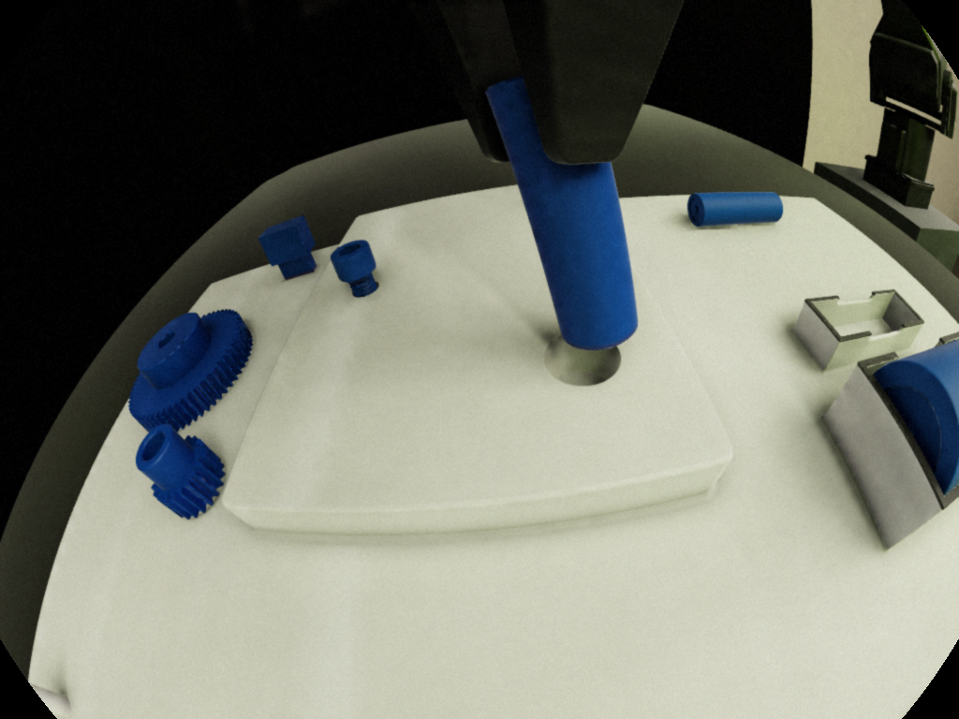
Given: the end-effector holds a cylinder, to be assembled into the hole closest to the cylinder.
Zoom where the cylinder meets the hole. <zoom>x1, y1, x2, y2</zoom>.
<zoom>480, 50, 830, 400</zoom>
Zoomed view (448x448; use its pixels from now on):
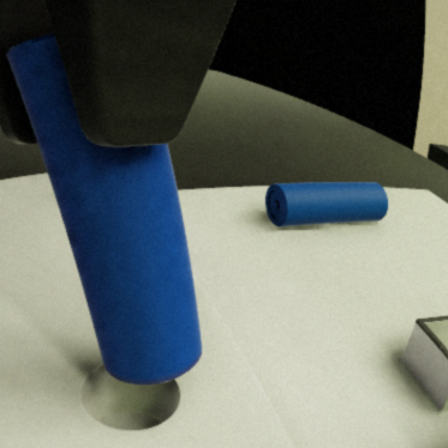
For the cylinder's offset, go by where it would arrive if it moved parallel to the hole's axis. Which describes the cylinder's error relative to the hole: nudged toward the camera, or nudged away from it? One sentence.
It's nudged away from the camera.
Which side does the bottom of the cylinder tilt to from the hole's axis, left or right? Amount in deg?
11 degrees right
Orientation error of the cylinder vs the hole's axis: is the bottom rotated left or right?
right
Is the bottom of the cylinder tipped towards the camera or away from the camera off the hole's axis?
towards
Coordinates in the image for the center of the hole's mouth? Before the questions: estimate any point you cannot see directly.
(130, 392)
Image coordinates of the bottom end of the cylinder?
(152, 354)
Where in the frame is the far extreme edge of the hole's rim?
(132, 359)
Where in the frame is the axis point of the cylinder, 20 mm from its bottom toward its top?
(128, 239)
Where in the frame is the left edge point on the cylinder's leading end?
(103, 360)
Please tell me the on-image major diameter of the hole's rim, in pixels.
98
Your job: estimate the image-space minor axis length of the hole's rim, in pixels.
69
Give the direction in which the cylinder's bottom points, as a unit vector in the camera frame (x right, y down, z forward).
[0.33, 0.76, 0.56]
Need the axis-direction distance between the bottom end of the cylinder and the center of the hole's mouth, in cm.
0.75
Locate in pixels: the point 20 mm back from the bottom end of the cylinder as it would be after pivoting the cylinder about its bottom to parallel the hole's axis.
(155, 241)
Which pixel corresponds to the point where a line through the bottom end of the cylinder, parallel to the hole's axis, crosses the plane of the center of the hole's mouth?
(150, 388)
